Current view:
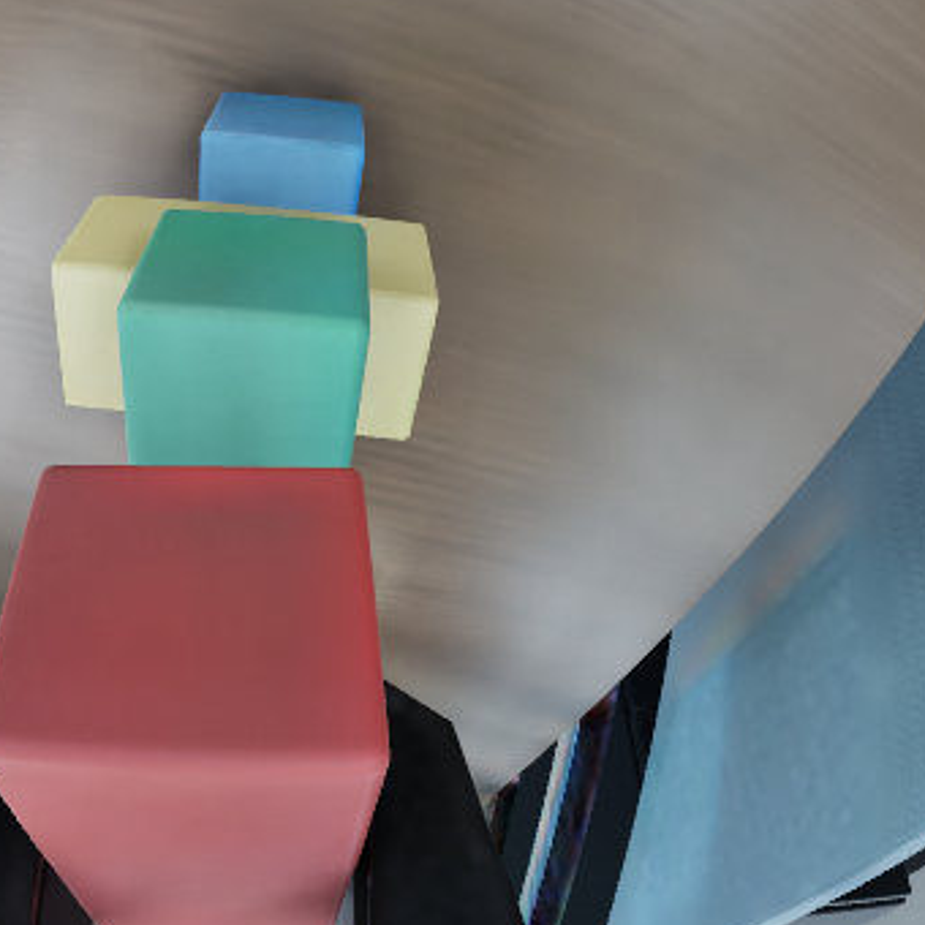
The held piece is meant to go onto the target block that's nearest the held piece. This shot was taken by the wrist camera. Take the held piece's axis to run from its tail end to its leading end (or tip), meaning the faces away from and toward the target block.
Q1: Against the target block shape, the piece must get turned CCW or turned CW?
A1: CW
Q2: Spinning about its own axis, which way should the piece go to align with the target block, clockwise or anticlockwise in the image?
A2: It should go clockwise.
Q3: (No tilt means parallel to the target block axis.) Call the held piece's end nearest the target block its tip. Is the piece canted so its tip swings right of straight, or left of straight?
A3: Left
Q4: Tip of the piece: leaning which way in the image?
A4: Left
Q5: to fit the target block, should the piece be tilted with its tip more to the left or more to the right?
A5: right
